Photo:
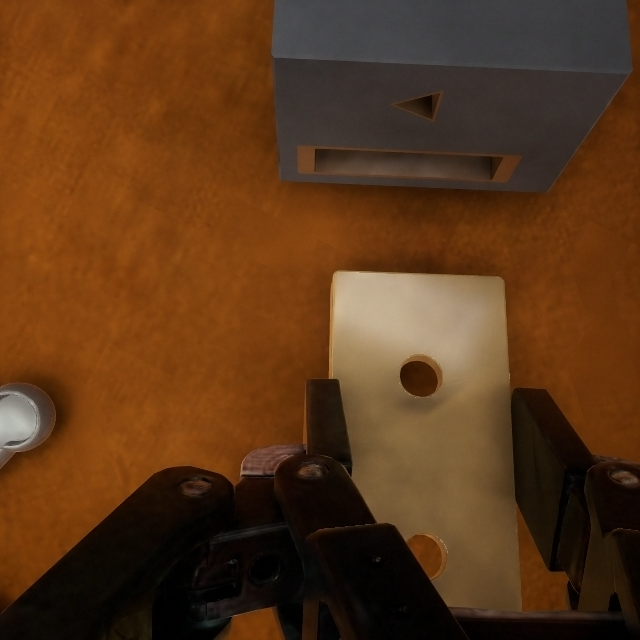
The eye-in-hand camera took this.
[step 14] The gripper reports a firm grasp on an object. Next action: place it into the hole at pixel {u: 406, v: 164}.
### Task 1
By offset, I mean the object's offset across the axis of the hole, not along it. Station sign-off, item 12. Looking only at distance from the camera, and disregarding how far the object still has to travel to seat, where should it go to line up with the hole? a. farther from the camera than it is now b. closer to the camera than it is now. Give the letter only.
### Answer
b
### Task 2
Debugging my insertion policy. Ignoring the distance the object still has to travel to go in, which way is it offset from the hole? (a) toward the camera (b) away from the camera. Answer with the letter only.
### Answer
b
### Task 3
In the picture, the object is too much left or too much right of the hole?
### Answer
Too much right
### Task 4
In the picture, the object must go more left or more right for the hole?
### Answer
More left
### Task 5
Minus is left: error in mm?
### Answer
2.3 mm
